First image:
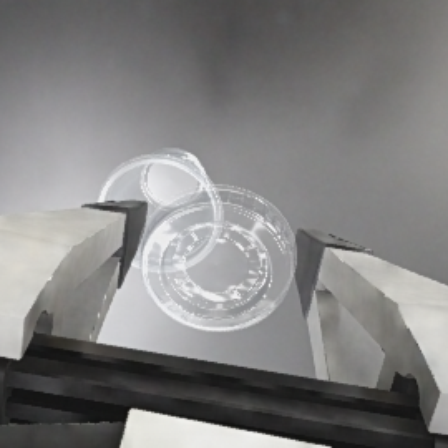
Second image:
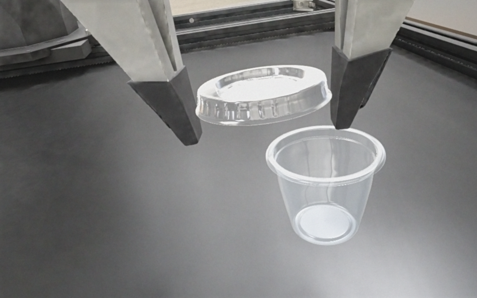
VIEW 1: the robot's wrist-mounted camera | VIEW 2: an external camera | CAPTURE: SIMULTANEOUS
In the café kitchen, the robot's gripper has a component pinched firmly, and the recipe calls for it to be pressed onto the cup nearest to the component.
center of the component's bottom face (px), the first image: (216, 256)
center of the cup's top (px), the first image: (158, 216)
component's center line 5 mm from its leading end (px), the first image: (216, 266)
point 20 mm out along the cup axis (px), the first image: (148, 244)
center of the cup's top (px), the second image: (323, 149)
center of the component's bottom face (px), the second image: (262, 100)
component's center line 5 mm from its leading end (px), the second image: (260, 86)
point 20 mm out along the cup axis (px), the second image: (322, 99)
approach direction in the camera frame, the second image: [0.12, 0.87, 0.47]
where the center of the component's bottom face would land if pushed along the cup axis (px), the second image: (267, 155)
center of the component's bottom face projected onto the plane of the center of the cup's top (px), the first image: (220, 224)

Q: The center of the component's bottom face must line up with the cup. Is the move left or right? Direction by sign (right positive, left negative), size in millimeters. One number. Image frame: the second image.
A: 20.8

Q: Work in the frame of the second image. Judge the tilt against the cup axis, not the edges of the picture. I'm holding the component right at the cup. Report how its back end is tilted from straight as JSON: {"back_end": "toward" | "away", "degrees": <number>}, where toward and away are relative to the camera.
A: {"back_end": "away", "degrees": 4}

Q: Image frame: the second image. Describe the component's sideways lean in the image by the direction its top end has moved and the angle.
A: Left, 2°

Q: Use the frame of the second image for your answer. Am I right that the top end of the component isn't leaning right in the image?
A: Yes

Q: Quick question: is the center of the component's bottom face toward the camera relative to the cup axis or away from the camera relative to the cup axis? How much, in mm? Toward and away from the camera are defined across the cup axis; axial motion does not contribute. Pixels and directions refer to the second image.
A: toward, 2.4 mm

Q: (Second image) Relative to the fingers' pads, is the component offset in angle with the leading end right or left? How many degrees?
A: 0°
